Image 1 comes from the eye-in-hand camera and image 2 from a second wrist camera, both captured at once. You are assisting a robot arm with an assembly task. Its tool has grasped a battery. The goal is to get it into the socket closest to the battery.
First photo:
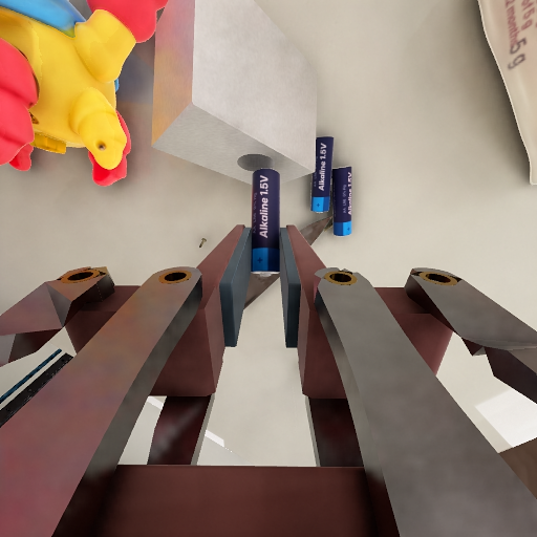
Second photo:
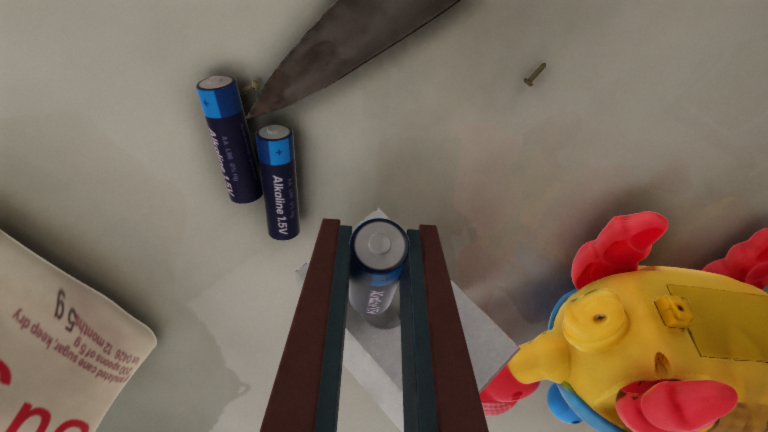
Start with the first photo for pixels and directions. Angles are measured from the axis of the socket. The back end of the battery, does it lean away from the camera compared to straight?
No
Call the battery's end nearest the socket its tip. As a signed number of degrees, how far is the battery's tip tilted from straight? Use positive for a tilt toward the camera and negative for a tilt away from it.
-6°
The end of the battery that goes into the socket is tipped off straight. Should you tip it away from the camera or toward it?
toward
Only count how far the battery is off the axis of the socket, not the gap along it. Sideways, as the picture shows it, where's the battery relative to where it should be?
Too far right
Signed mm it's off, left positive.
-5 mm
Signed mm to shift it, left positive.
5 mm
